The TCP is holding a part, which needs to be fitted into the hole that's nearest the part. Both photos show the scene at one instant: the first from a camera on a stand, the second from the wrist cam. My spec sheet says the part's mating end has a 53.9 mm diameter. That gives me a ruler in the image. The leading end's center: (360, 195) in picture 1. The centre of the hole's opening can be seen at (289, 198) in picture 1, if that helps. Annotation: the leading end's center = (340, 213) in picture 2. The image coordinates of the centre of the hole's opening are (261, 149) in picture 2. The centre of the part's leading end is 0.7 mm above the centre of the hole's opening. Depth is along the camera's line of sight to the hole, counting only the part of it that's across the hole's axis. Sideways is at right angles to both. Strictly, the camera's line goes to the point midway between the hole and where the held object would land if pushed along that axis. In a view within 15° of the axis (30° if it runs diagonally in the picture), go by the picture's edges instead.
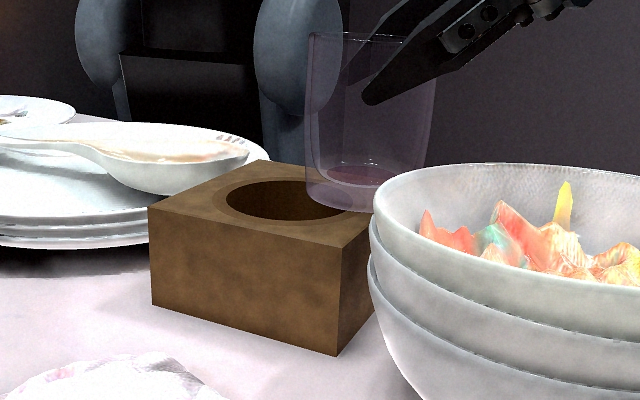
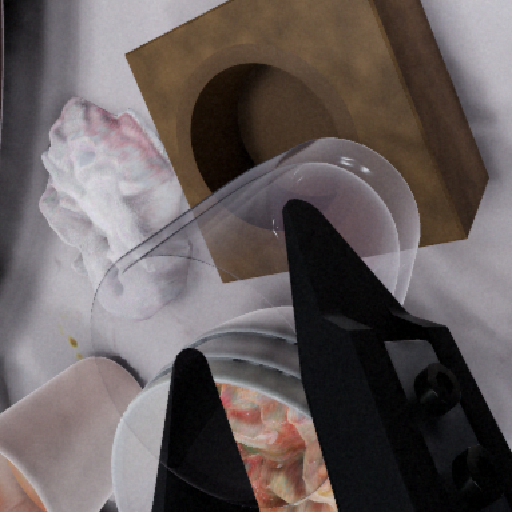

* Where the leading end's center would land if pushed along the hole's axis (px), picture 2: (341, 212)
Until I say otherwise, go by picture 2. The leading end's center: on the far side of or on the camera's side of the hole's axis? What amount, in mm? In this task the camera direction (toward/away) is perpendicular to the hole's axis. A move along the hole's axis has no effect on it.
Camera's side, 8.8 mm
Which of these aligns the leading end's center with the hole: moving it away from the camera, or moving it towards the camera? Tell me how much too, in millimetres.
Away, 8.8 mm
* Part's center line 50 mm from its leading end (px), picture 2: (255, 317)
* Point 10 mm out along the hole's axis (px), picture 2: (243, 160)
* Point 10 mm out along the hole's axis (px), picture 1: (290, 176)
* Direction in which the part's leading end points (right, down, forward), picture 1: [-0.06, 0.95, 0.31]
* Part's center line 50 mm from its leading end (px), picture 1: (370, 83)
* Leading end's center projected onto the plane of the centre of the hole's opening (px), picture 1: (360, 197)
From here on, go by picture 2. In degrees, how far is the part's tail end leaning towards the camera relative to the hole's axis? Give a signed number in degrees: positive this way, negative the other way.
+1
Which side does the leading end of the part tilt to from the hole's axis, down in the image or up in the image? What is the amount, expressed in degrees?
Up, 1 deg
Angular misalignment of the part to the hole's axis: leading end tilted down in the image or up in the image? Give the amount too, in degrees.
Up, 1 deg
